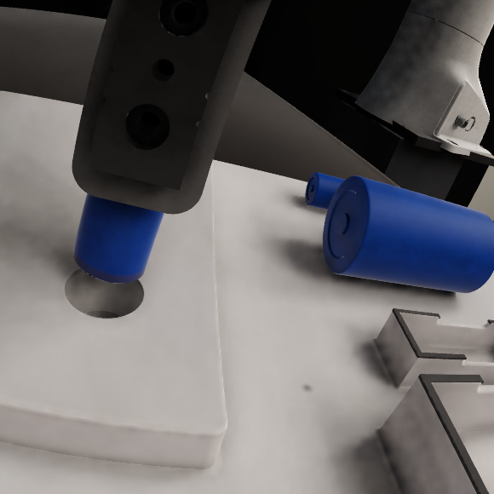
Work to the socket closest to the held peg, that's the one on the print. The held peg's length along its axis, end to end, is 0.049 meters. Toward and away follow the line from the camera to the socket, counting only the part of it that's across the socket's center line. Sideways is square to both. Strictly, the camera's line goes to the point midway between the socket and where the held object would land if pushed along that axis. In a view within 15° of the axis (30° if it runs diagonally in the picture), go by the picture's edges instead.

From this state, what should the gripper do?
Swing the held peg's top 8° left and 3° toward the camera, pivoting on its leading end. Shift the held peg 0.5 mm left and 5.3 mm toward the camera. Then guide it straight in.
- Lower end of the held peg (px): (108, 261)
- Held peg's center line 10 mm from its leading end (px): (120, 220)
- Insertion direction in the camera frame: [-0.36, 0.82, 0.44]
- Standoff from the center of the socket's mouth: 3.3 mm
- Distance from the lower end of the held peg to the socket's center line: 5.3 mm
